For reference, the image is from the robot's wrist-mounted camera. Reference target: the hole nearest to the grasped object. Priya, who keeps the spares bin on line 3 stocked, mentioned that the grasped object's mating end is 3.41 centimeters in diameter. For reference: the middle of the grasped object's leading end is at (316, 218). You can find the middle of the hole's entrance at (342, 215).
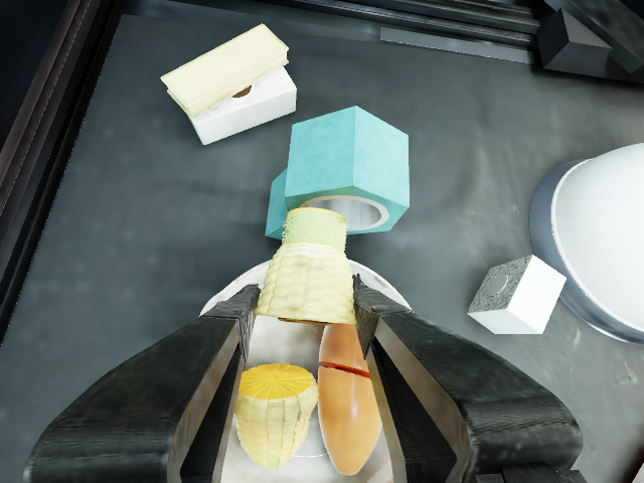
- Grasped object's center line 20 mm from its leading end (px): (311, 265)
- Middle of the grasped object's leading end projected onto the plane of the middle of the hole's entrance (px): (317, 203)
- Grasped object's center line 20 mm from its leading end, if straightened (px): (312, 265)
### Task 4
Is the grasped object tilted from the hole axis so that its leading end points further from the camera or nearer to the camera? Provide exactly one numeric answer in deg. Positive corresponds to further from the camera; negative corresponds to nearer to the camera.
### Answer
-2
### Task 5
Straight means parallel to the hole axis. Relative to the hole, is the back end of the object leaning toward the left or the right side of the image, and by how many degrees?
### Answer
Toward the left side, 2 degrees
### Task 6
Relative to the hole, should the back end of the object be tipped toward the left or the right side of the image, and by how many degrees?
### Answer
Toward the right side, 2 degrees
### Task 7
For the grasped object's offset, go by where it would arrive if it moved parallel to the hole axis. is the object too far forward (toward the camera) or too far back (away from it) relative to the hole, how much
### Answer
too far forward, 11.2 mm
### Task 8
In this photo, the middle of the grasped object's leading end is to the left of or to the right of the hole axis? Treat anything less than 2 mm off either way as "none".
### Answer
Left
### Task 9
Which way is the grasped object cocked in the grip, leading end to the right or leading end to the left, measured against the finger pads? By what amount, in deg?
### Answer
6 deg right
